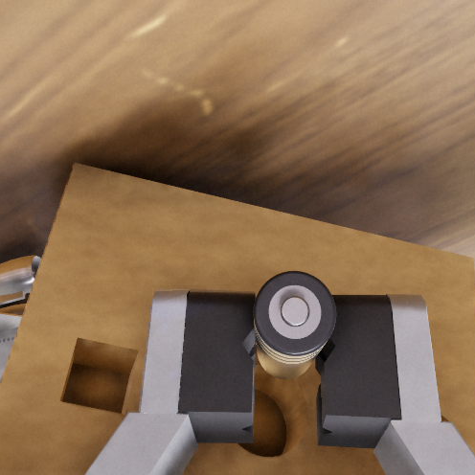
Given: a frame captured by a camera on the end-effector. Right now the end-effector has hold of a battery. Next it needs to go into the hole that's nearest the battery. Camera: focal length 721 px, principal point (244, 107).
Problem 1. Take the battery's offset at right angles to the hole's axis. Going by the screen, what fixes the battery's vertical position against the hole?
Bring it lower
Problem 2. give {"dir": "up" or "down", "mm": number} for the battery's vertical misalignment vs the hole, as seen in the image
{"dir": "up", "mm": 7.5}
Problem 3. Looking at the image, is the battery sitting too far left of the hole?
No
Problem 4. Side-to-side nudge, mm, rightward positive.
-1.0 mm
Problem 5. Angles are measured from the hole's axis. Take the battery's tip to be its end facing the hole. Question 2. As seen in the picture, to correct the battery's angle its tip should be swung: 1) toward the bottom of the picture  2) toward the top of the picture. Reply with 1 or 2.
1
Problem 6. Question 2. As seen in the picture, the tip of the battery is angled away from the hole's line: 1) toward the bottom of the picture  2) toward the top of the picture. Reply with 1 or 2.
2
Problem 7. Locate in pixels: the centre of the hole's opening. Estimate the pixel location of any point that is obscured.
(265, 409)
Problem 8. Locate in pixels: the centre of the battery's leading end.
(285, 348)
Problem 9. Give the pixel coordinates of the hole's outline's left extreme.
(222, 405)
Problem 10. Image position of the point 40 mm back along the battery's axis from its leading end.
(293, 315)
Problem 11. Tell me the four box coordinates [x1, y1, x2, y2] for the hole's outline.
[222, 364, 307, 456]
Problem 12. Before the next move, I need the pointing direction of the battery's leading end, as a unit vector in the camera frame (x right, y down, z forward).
[0.03, 0.41, 0.91]
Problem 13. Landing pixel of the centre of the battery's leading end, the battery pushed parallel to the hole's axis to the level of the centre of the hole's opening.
(270, 367)
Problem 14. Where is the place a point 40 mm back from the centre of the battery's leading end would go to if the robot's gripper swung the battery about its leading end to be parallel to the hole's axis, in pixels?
(369, 244)
